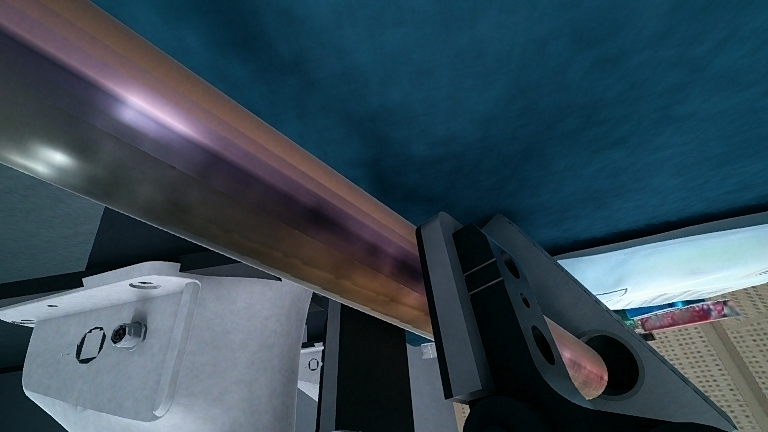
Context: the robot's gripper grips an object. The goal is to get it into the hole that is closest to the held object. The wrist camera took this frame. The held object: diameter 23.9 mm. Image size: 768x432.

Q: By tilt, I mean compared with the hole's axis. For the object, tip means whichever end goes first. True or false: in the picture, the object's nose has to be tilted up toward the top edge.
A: True
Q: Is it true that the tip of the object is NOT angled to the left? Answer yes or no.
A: yes
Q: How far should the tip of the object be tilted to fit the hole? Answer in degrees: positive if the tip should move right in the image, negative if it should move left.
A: -5°
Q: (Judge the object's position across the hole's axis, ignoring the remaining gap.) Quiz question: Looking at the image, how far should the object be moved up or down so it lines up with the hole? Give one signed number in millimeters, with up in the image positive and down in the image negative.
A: +3 mm
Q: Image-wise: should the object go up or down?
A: Up
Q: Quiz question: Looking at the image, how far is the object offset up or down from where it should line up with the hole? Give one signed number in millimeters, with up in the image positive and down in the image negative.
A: -3 mm
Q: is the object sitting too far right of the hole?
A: no
